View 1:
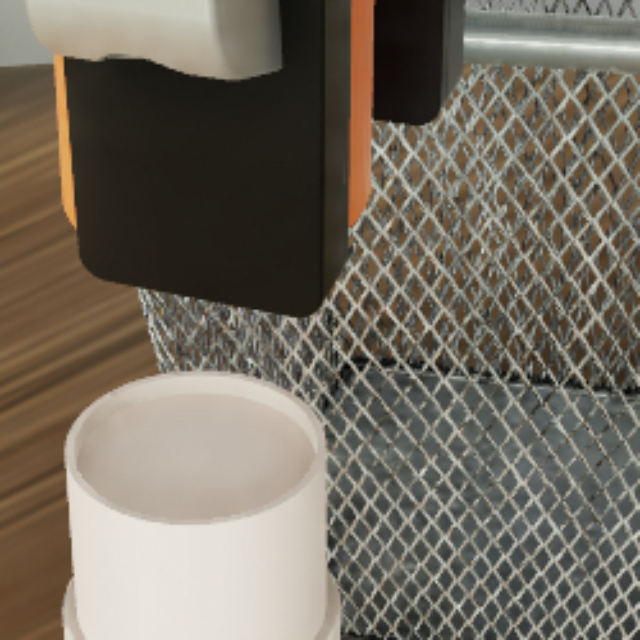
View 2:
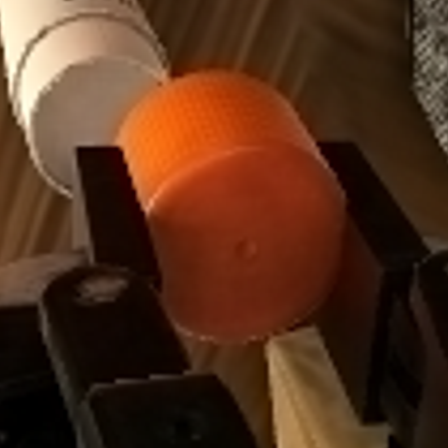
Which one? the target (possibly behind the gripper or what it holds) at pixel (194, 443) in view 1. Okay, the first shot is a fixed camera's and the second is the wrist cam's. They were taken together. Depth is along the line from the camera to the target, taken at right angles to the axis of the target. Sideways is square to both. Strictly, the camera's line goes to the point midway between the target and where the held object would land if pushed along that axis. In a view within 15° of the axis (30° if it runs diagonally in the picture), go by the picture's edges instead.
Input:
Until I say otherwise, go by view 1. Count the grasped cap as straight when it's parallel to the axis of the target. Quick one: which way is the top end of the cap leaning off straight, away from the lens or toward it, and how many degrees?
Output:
Toward the lens, 1.5°

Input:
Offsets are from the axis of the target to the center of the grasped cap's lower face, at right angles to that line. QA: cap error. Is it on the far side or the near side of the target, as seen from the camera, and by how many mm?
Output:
Far side, 11.8 mm

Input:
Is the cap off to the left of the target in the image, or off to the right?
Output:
It's off to the right.
